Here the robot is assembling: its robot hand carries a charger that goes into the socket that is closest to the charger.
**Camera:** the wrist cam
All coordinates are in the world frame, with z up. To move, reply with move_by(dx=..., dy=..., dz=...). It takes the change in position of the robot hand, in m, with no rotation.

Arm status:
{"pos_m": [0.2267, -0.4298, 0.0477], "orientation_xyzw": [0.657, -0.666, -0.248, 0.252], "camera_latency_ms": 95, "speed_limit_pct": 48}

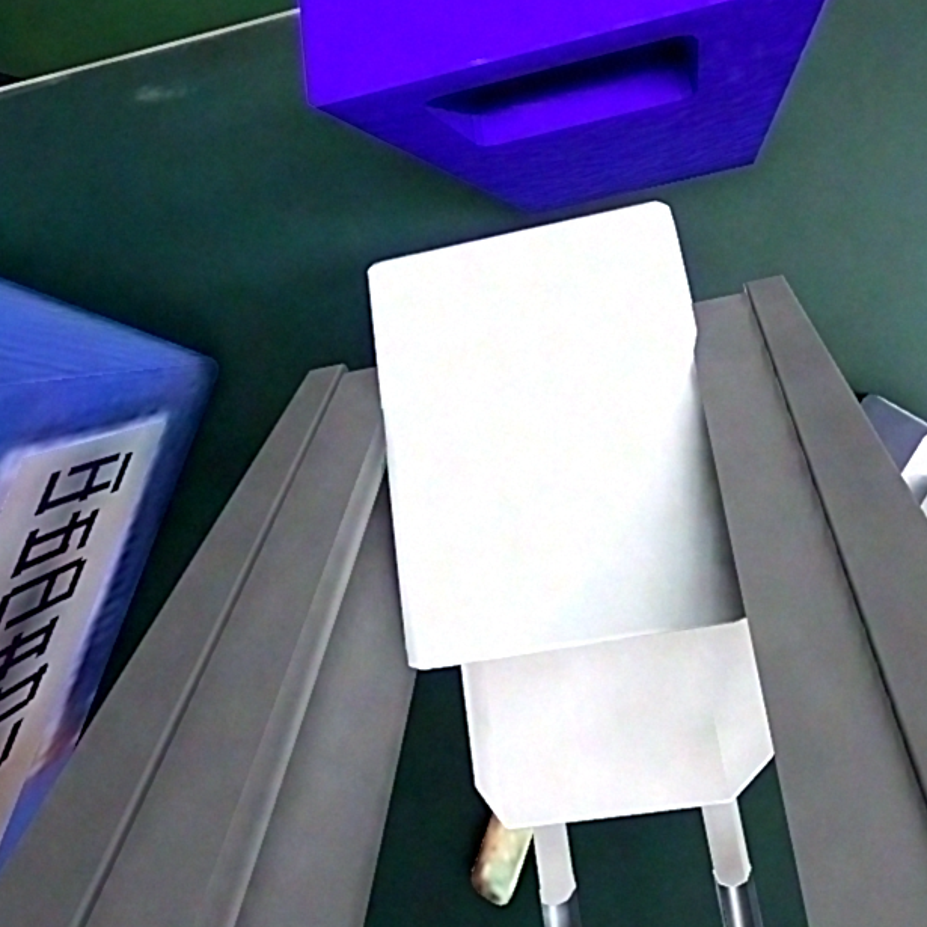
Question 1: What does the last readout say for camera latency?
95 ms
